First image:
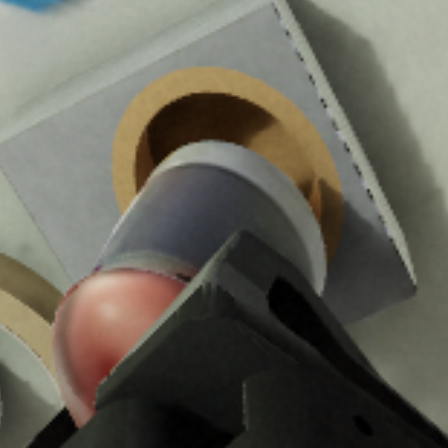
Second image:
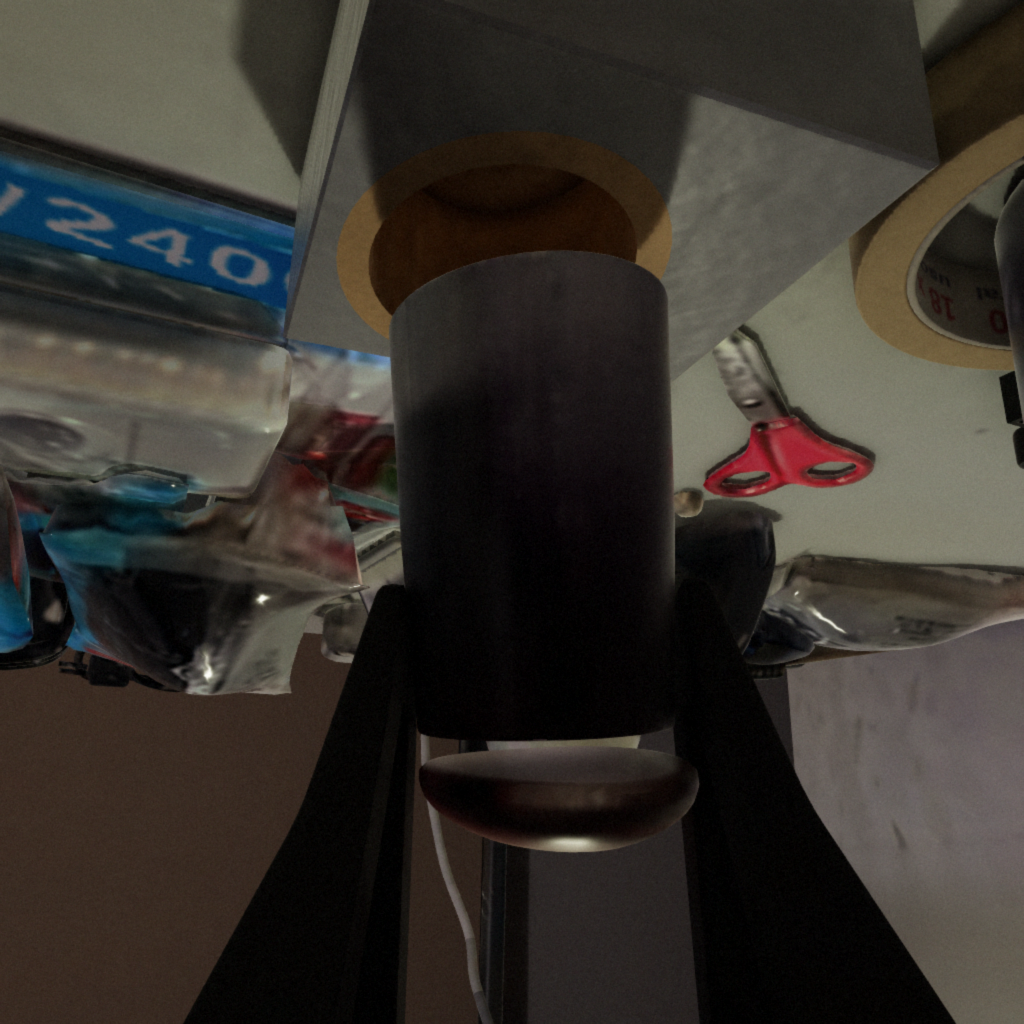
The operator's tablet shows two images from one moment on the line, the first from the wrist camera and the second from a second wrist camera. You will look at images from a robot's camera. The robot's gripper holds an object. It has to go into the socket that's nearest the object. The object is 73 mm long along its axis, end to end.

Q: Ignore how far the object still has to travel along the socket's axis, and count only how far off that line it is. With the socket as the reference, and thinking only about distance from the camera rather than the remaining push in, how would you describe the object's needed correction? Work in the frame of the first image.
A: Closer to the camera
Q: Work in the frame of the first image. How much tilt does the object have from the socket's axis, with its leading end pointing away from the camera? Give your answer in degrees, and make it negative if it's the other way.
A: 3
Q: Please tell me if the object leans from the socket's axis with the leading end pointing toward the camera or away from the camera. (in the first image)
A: Away
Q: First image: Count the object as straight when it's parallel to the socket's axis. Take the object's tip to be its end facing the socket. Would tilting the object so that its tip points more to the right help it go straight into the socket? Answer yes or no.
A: no
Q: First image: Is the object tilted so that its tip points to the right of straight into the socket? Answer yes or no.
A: yes
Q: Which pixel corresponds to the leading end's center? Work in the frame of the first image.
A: [233, 243]
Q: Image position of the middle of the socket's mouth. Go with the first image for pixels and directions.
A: [228, 193]
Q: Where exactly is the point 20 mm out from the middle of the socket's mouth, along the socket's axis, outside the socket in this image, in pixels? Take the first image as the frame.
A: [224, 228]
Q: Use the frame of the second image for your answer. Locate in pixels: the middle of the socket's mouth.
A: [499, 272]
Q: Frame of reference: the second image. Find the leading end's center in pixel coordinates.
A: [524, 325]
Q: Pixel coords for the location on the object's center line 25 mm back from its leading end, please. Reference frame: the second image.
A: [531, 489]
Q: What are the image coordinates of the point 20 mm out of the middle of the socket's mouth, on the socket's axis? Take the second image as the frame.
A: [497, 385]
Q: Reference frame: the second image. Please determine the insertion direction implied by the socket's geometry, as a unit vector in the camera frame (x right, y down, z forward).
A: [0.02, -0.95, 0.31]
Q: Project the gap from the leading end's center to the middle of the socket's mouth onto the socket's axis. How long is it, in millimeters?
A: 12.9 mm
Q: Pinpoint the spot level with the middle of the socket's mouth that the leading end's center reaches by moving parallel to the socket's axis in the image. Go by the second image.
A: [525, 250]
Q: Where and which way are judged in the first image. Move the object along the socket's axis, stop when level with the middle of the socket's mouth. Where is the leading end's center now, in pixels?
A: [235, 220]
